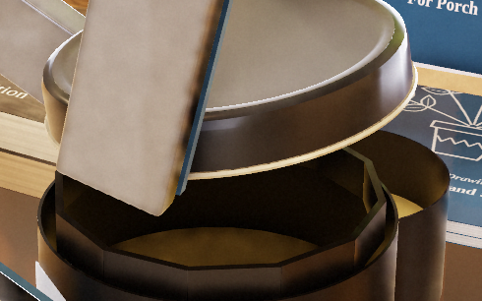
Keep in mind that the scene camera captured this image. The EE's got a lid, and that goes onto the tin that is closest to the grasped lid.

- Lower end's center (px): (230, 97)
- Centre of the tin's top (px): (217, 184)
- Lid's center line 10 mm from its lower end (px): (223, 45)
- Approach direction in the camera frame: [-0.02, 0.91, 0.41]
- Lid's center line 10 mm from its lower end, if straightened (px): (231, 46)
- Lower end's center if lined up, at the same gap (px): (218, 123)
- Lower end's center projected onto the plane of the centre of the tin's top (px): (229, 156)
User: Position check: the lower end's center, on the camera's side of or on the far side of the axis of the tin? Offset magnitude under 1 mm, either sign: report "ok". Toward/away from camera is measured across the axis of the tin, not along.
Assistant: Far side
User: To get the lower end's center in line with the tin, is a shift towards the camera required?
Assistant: Yes
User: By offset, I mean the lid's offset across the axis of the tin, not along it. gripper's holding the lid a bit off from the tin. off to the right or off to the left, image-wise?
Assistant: to the right
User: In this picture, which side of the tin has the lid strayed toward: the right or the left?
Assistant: It has strayed toward the right.
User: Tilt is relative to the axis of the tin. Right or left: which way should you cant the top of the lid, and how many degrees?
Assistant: Right, 9 degrees
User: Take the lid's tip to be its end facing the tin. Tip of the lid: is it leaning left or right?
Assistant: Right.
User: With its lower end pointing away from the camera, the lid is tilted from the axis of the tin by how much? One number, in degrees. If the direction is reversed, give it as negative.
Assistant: -3
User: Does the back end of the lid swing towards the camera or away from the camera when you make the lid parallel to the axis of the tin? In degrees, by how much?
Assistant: 3° towards
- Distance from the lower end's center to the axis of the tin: 11.2 mm
